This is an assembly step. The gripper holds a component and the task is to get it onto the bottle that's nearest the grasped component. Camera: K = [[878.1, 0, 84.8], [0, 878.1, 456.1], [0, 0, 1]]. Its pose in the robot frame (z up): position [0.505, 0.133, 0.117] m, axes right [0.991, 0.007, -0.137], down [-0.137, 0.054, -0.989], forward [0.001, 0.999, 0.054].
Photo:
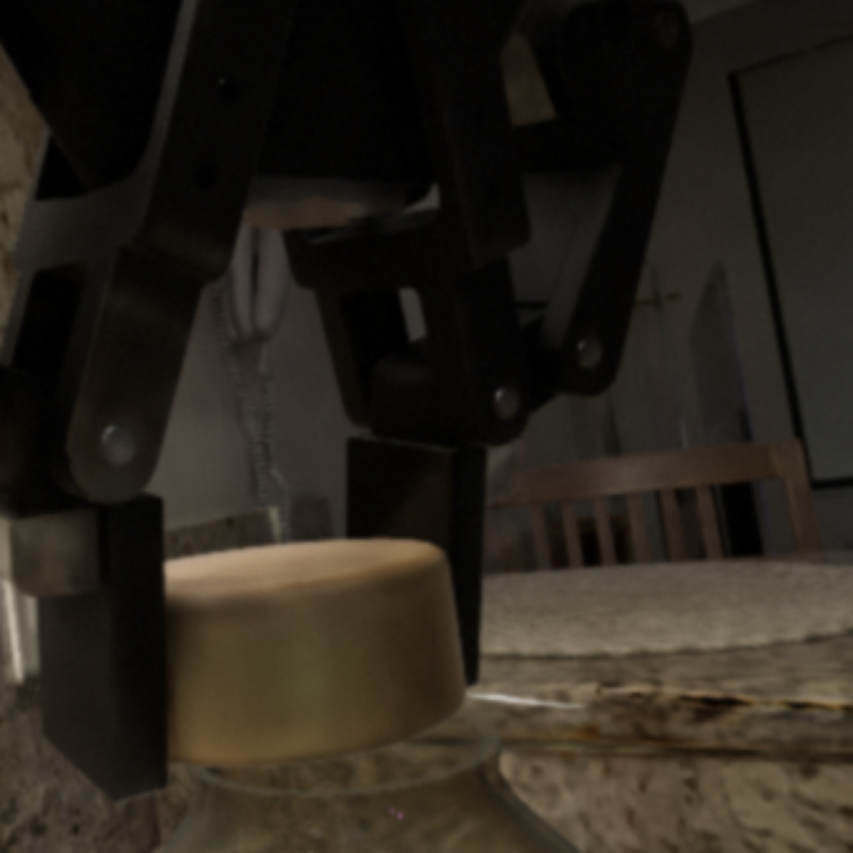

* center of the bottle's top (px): (335, 741)
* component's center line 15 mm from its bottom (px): (265, 605)
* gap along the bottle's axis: 3.3 mm

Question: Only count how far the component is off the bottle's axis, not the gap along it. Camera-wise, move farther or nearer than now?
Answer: Nearer

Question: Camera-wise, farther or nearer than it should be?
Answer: Farther

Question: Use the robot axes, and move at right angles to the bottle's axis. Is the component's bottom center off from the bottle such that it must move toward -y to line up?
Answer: yes

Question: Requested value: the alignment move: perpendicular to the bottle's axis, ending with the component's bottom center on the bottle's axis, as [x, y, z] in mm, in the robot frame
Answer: [5.6, -6.6, 0.0]
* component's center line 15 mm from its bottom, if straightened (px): (264, 605)

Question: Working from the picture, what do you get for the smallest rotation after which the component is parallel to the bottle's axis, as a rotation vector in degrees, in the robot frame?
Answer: [-2, 0, 0]

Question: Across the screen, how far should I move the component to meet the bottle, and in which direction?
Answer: 6.8 mm to the right

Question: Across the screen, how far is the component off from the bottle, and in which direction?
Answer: 6.8 mm to the left

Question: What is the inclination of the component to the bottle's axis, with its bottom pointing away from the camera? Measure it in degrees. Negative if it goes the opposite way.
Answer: 1.5
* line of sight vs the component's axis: 74.3°
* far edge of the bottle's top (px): (325, 702)
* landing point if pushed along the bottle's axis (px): (283, 734)
